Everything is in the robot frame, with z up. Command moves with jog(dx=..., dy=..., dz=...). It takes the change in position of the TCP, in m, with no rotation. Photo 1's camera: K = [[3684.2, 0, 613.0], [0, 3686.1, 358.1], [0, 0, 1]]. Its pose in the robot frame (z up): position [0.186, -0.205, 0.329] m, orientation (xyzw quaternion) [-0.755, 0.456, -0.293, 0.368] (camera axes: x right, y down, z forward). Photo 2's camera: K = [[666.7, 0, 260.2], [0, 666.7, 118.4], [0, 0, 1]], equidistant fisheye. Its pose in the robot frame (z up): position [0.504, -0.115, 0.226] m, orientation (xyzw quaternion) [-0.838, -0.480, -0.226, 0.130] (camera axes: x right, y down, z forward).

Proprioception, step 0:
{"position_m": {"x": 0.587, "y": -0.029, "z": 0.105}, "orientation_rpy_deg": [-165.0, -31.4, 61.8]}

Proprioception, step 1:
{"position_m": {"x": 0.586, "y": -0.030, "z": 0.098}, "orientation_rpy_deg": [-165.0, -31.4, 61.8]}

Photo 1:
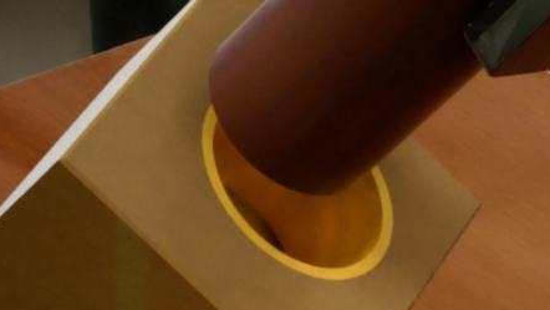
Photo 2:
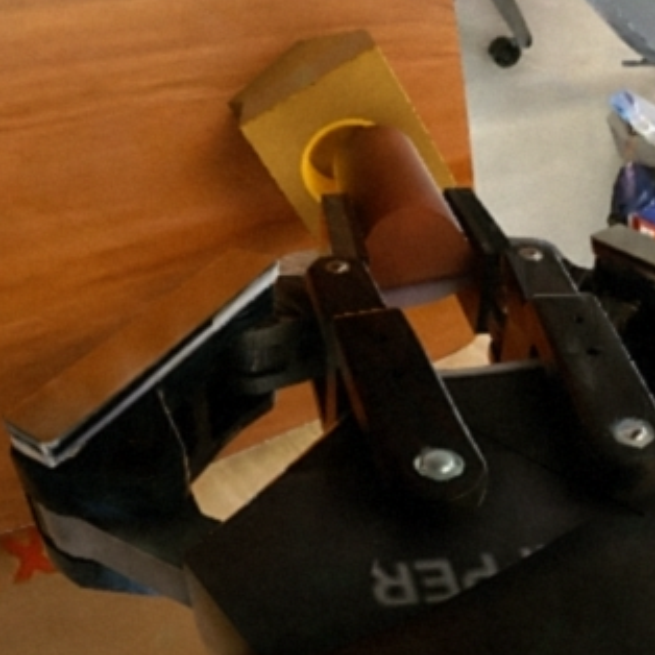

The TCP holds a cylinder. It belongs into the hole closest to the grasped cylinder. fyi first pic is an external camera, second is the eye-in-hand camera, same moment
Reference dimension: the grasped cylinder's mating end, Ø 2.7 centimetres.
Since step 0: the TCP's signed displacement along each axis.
{"x": -0.001, "y": -0.001, "z": -0.007}
